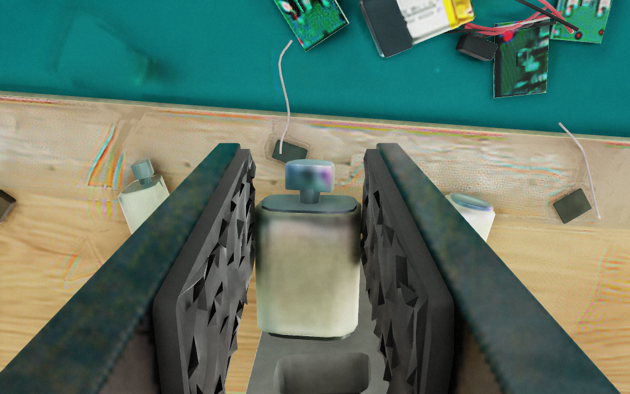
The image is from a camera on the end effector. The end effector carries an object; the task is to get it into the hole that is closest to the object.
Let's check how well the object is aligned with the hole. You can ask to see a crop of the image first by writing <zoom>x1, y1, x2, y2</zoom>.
<zoom>160, 44, 510, 394</zoom>
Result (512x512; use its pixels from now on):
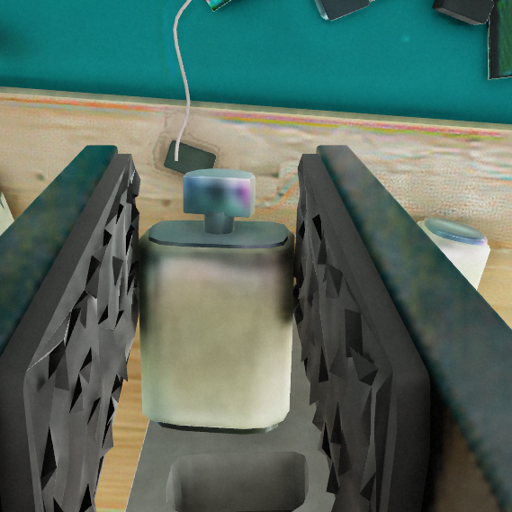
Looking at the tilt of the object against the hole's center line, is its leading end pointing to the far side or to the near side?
near side
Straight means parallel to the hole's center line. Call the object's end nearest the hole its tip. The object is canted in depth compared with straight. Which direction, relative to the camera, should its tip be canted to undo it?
Away from the camera
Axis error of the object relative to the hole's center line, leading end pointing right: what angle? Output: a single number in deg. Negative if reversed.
-3
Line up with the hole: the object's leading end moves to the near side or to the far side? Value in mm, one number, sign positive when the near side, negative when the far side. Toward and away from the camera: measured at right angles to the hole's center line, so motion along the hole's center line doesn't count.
-3.9
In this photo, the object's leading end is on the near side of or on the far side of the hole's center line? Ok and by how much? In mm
near side, 3.9 mm
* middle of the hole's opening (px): [237, 481]
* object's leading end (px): [216, 413]
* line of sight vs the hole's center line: 50 deg
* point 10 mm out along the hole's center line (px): [235, 425]
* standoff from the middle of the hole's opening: 15.0 mm
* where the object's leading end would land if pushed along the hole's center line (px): [221, 501]
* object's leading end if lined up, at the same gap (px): [233, 396]
